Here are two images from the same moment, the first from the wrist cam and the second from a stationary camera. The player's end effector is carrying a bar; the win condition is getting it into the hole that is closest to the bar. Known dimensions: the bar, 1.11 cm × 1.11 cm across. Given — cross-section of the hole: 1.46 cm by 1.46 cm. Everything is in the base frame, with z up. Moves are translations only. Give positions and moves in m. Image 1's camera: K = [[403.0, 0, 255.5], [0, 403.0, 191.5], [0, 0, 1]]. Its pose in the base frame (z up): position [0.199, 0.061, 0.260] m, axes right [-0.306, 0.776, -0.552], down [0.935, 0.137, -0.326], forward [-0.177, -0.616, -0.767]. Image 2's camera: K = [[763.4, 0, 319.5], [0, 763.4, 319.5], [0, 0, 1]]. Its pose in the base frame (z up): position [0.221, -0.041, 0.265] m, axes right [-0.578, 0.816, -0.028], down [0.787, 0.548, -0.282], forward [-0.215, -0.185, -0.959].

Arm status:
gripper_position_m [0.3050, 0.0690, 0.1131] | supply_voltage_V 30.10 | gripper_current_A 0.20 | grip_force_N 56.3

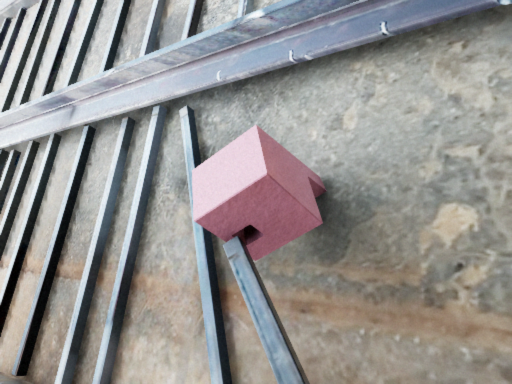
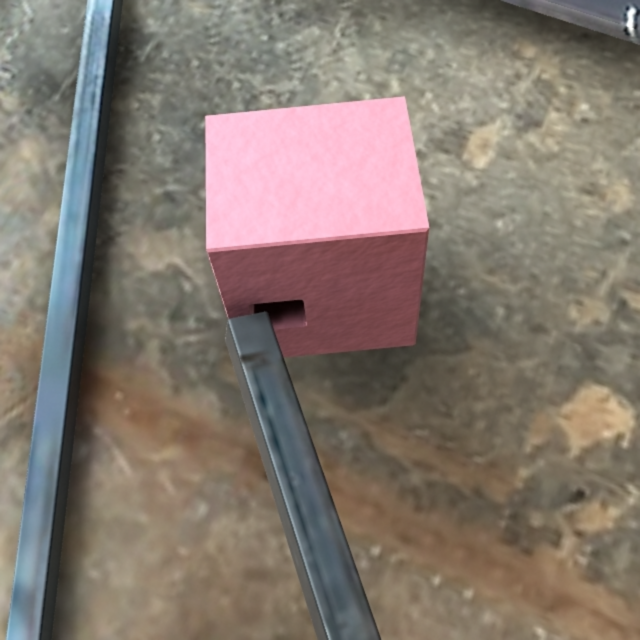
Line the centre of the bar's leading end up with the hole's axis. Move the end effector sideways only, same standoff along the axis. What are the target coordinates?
[0.3001, 0.0761, 0.1095]
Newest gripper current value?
0.20 A
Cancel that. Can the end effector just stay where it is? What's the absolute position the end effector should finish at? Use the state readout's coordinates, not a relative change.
[0.3050, 0.0690, 0.1131]
